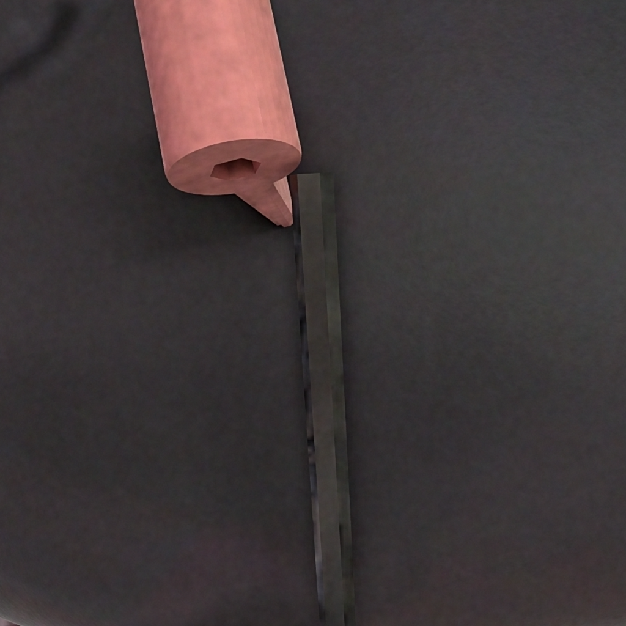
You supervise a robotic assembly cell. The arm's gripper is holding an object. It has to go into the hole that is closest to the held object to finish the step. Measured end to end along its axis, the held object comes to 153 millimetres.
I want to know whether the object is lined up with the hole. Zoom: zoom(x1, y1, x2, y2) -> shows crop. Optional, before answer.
zoom(110, 50, 470, 410)
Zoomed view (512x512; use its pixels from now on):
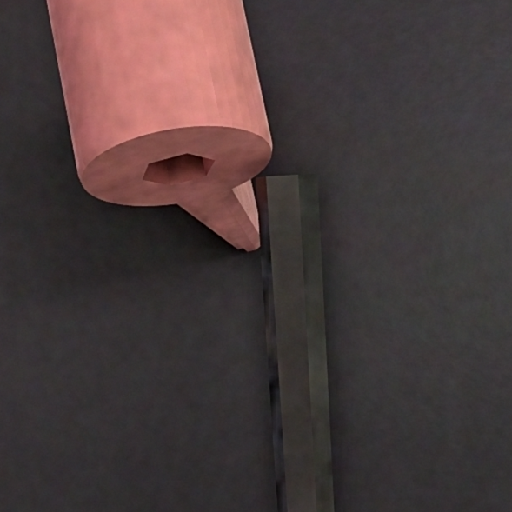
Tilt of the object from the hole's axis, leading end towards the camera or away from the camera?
Towards
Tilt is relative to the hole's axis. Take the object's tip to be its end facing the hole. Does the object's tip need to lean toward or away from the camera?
It needs to lean away from the camera.
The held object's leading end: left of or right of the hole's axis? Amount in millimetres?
9.1 mm right
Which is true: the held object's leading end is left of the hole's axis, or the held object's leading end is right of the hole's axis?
Right
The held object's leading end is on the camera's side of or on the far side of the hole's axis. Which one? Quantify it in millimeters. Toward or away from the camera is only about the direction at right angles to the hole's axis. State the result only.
1.6 mm to the far side
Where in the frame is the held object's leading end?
x=286, y=175
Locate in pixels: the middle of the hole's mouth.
x=178, y=170
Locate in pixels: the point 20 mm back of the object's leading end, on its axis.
x=298, y=394
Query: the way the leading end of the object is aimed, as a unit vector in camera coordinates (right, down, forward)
[-0.06, -0.97, -0.23]
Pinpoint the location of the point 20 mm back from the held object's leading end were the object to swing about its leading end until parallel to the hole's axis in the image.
x=333, y=396
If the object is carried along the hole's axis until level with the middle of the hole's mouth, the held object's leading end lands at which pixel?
x=282, y=156
